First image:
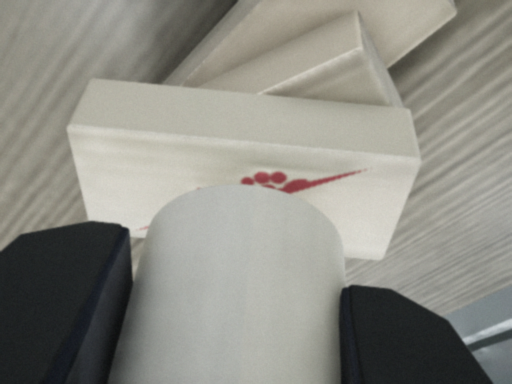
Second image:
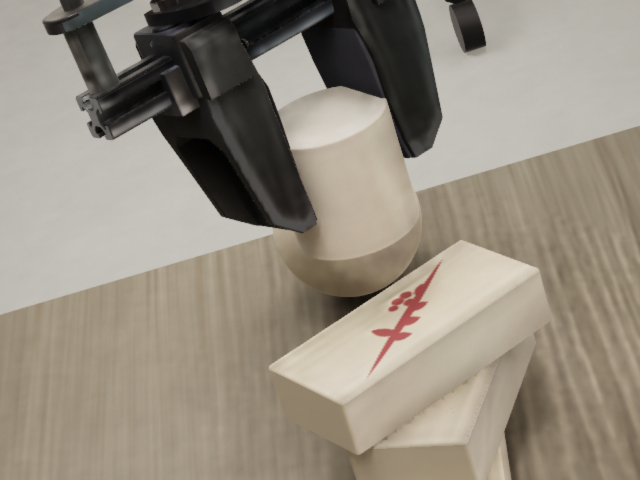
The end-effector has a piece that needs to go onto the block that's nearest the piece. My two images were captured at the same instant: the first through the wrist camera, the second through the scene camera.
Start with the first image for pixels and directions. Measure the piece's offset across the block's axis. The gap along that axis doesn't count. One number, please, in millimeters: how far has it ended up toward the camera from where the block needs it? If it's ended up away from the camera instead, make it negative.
+11 mm
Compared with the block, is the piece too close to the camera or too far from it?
Too close
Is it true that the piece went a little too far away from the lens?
No
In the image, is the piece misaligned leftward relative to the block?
No
